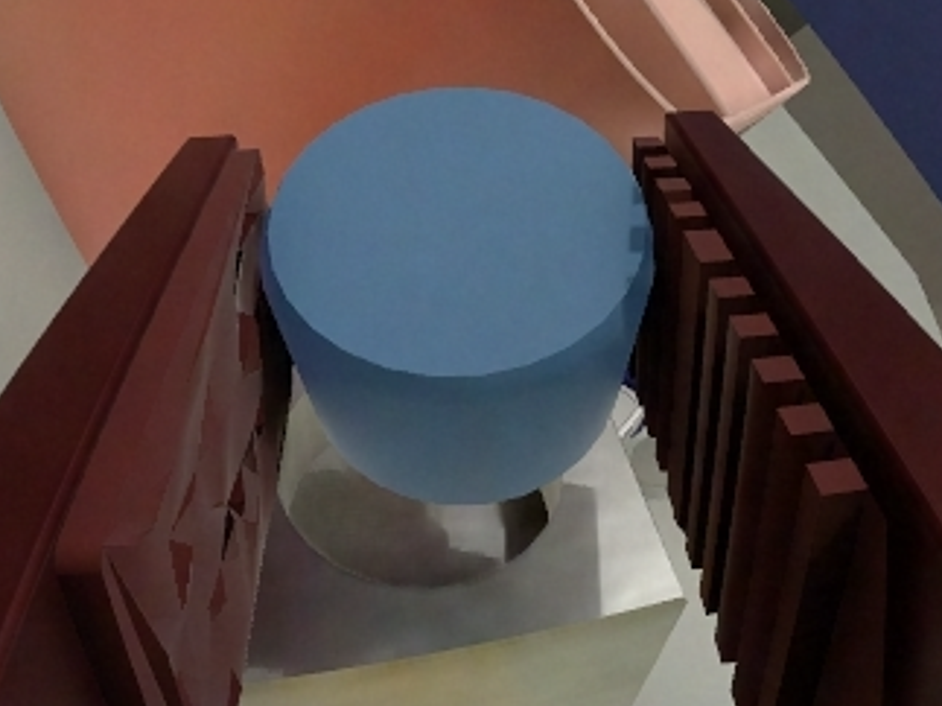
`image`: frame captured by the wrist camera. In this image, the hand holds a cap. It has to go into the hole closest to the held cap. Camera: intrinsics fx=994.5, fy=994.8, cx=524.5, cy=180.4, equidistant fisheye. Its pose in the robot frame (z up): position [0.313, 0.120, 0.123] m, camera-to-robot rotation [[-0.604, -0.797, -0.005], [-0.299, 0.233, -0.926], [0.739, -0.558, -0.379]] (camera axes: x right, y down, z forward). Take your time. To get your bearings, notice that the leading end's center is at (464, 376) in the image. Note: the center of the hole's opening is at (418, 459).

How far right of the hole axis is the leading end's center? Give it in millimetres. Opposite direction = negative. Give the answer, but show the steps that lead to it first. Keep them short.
Leading end at (464, 376), hole at (418, 459)
Gap along the axis ≈ 14.7 mm
Pushed straight in, it lands at (458, 469)
Its miss has a component of 40.0 px right
Scale that way ≈ 10.38 px/mm
Offset = 40.0 / 10.38 = 3.9 mm
Answer: 3.9

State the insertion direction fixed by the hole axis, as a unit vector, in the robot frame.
[-0.55, -0.40, -0.73]

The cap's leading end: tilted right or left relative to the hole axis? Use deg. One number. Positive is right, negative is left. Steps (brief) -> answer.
Leading end at (464, 376)
20 mm back along its center line: (456, 223)
If it were straight, that would be at (476, 201)
The difference has a component of 19.2 px left
At about 14.32 px/mm, that's 19.2 / 14.32 = 1.3 mm
Its back end leans asin(1.3 / 20) = 4° that way, so its leading end points right
Answer: 4

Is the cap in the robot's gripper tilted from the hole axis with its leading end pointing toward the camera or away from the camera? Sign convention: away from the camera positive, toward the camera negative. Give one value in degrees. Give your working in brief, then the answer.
If it were straight, the cap would be seen about 38° from end-on
It's seen about 32° from end-on
Its back end leans 38 - 32 = 6° toward the camera, so its leading end points away from the camera
Answer: 6

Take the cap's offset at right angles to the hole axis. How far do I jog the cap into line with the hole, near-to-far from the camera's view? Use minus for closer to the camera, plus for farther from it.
+1.0 mm

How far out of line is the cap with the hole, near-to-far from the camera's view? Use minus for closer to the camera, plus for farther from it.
-1.0 mm
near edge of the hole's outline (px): (413, 588)
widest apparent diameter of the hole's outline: 289 px
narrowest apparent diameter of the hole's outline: 238 px
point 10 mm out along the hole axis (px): (419, 398)
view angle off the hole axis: 33°
